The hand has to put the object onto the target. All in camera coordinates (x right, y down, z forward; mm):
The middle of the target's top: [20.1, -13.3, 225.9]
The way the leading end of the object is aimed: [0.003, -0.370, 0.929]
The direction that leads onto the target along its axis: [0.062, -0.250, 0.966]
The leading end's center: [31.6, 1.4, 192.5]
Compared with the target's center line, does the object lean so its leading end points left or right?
left
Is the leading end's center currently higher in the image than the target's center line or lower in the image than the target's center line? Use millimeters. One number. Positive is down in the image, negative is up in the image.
5.9
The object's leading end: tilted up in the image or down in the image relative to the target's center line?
up
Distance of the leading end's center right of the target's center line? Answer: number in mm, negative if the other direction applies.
13.7
